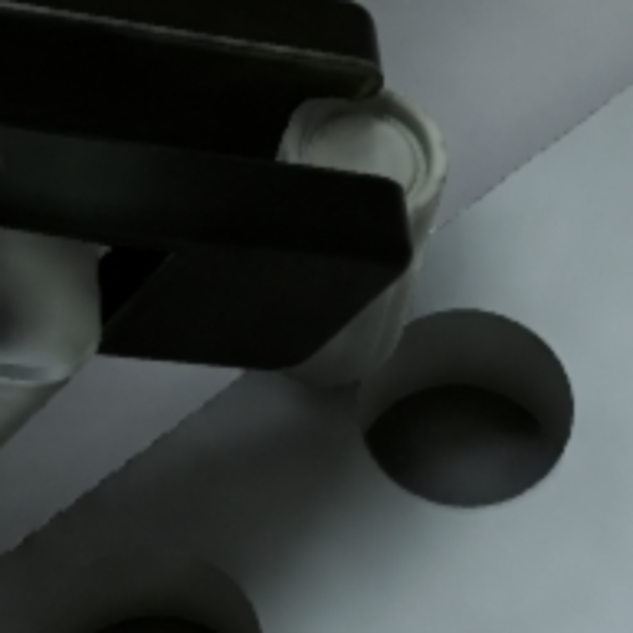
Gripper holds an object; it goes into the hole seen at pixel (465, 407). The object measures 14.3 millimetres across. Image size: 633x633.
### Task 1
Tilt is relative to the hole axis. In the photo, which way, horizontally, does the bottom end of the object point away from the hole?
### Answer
Left
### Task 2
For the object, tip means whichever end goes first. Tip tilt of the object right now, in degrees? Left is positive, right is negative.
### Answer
+6.5°
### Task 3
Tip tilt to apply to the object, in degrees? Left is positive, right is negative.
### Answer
-6.5°
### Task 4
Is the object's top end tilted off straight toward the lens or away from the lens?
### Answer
Away from the lens, 4.5 degrees.
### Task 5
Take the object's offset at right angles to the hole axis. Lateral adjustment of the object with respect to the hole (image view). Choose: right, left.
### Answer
Right
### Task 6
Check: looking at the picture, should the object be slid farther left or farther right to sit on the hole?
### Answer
Farther right
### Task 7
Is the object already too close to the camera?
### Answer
No
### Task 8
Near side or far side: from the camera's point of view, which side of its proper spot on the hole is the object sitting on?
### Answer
Far side
